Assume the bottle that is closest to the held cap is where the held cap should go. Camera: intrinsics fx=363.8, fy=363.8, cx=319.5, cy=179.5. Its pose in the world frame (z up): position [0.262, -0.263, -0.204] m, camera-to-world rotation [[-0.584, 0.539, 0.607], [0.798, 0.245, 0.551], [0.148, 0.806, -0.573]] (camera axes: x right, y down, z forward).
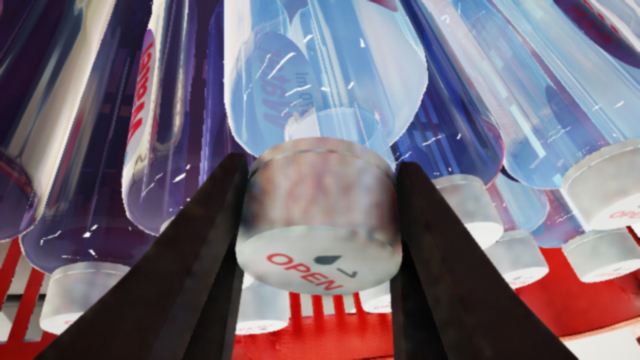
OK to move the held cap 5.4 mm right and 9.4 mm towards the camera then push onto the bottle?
No. That move goes the wrong way. Swing the held cap's rear end 10.4 degrees right and 3.5 degrees away from the camera, pivoting on its leading end. Shift the held cap 5.4 mm right and 9.4 mm away from the camera. Then push it straight on.

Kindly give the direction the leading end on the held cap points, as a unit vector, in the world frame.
[-0.08, 0.17, -0.98]

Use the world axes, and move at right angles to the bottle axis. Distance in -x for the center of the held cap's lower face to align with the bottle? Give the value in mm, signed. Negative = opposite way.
-2.9

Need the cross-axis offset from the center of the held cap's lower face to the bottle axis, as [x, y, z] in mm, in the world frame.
[2.9, 10.4, 0.0]

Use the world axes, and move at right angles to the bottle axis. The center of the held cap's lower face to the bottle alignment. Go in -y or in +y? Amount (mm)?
10.4 mm +y

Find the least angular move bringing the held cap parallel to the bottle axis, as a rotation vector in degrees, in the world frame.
[-10, -5, 0]
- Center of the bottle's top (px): [344, 183]
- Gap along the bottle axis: 5.5 mm
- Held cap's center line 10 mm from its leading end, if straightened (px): [329, 225]
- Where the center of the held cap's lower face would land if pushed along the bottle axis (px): [318, 166]
